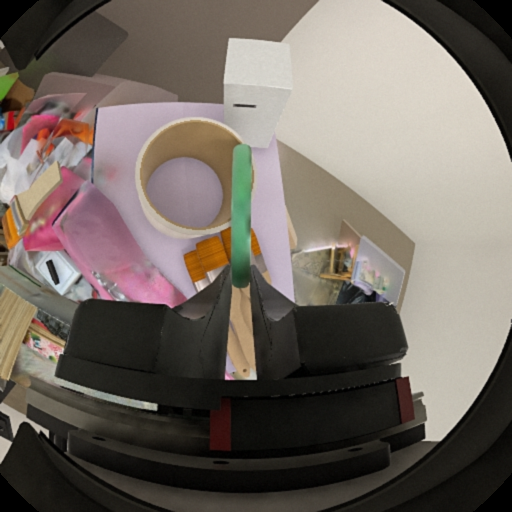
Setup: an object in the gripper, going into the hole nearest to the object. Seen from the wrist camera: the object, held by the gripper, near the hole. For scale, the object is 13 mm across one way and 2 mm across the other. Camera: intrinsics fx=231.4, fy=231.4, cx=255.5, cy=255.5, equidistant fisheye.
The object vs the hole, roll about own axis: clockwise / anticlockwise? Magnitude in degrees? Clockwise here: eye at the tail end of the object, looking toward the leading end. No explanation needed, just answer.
anticlockwise, 14°
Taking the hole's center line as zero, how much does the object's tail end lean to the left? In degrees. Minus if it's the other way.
0
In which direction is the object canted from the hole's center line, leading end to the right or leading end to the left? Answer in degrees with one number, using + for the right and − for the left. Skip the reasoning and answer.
0
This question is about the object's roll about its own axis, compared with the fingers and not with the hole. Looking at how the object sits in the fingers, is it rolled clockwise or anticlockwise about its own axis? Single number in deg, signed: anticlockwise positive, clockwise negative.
9
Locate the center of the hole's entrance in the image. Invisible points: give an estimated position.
(244, 105)
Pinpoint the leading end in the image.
(242, 144)
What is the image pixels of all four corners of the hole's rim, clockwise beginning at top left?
(235, 104), (254, 105), (254, 107), (235, 106)
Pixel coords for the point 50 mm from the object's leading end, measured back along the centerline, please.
(241, 214)
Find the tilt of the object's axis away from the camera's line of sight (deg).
66°
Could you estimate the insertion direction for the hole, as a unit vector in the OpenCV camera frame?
[0.02, -1.00, -0.04]
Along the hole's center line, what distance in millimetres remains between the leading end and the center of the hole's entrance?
34.3 mm
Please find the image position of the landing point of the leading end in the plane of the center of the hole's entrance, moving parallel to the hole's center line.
(244, 105)
